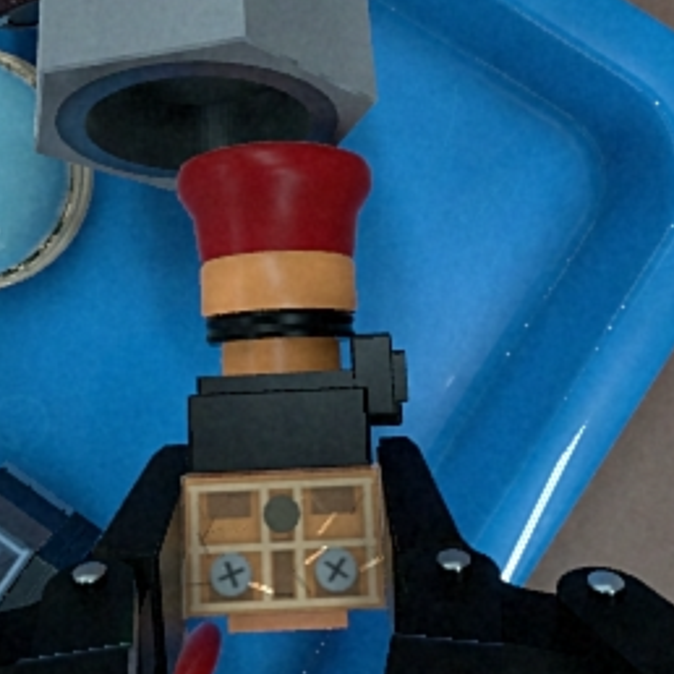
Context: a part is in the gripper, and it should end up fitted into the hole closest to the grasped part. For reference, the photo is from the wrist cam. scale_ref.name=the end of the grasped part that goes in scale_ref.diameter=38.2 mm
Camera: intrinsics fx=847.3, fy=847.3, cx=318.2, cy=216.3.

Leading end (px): (274, 162)
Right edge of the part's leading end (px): (365, 160)
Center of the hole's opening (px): (200, 129)
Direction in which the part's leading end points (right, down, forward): [-0.05, -0.98, 0.21]
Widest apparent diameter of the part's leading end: 185 px
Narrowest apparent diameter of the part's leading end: 50 px
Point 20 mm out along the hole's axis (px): (203, 228)

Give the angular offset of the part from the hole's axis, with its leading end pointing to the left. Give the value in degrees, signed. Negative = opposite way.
-1

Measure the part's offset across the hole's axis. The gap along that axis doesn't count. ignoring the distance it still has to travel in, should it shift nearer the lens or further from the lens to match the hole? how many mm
nearer the lens, 5.8 mm

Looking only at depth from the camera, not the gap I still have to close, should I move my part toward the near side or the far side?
Toward the near side.
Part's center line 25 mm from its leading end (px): (278, 288)
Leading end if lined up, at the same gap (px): (200, 153)

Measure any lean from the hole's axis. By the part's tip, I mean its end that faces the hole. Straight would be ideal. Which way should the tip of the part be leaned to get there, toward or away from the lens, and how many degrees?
Away from the lens, 6°

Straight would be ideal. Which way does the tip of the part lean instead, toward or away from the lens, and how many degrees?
Toward the lens, 6°
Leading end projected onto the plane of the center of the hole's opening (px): (272, 139)
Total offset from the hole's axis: 15.2 mm
